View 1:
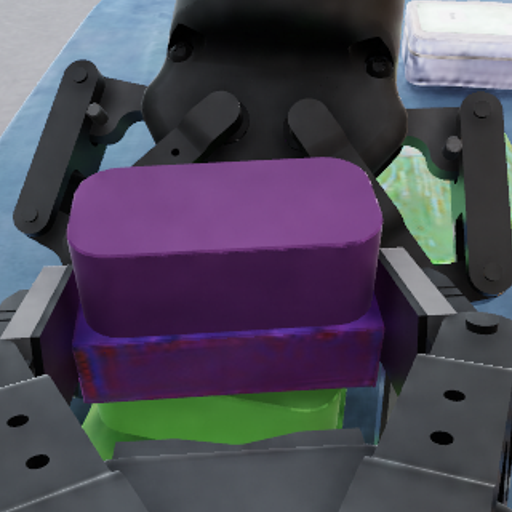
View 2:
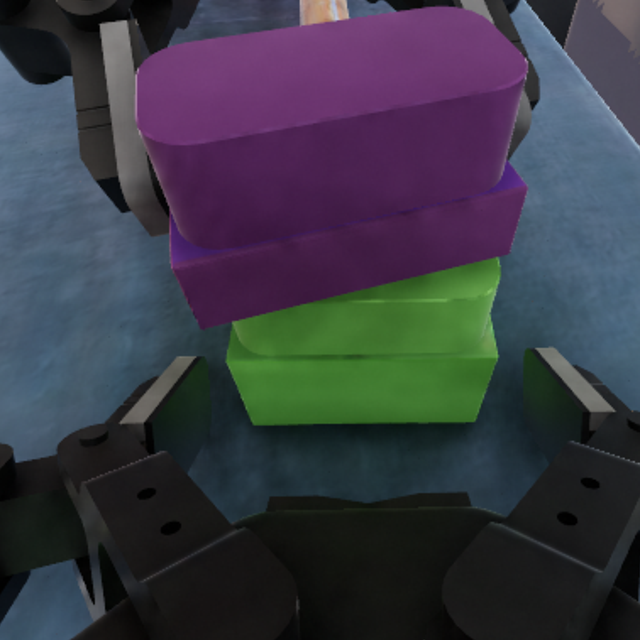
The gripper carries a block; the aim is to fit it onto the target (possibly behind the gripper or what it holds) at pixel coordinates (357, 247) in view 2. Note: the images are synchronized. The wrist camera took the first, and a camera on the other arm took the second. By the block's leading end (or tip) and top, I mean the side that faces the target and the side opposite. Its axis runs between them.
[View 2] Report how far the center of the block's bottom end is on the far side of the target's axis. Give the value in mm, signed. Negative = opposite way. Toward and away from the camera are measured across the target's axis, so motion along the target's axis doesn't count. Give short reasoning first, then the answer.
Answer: View 2: leading end at (344, 236), target at (357, 247)
View 1: leading end at (228, 341), target at (217, 344)
Let g be the gap along the axis, d the offset away from view 2's camera, and s the offset to the right in view 2
s ≈ -2.7 mm
In view 2 it looks 2.6 mm out along the axis: 0.65 g + 0.76 d + 0.01 s = 2.6
In view 1 it looks 0.7 mm out along the axis: 0.67 g - 0.73 d + 0.16 s = 0.7
Solving: g = 2.8 mm, d = 1.0 mm
So: +1.0
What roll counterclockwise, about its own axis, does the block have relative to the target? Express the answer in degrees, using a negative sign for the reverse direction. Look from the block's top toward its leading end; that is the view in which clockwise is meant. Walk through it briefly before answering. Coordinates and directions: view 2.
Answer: Across its leading end, its midline runs from (194, 269) to (479, 206)
Matched to the target, that would run from (197, 238) to (491, 234)
So it's rolled about 16° counterclockwise
So: +16
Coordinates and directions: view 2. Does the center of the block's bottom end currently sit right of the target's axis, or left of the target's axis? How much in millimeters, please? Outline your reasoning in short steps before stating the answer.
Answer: Leading end at (344, 236), target at (357, 247)
Gap along the axis ≈ 2.8 mm
Pushed straight on, it lands at (344, 244)
Its miss has a component of 12.3 px left
Scale that way ≈ 4.51 px/mm
Offset = 12.3 / 4.51 = 2.7 mm
So: 2.7 mm left
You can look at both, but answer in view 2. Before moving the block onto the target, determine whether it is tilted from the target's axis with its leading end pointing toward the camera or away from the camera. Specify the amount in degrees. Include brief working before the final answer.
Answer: Leading end at (344, 236)
30 mm back along its center line: (336, 120)
If it were straight, that would be at (335, 123)
The difference has a component of 2.1 px away from the camera
At about 3.4 px/mm, that's 2.1 / 3.4 = 0.6 mm
Its top leans asin(0.6 / 30) = 1° that way, so its leading end points toward the camera
So: 1 degree toward
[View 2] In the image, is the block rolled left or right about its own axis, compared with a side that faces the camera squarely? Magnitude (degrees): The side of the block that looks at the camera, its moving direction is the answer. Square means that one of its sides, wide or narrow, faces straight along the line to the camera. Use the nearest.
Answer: 12 degrees right
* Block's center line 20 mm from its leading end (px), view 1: (225, 280)
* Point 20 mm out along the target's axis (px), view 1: (215, 283)
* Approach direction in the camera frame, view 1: [0.01, 0.80, 0.60]
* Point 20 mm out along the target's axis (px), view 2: (354, 180)
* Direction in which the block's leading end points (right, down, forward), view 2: [0.02, 0.68, 0.73]
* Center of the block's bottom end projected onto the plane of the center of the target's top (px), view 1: (228, 349)
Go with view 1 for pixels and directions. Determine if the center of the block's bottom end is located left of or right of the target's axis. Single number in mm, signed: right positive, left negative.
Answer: +2.5
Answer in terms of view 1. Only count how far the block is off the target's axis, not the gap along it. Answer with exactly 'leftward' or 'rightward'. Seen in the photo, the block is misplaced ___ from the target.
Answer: rightward
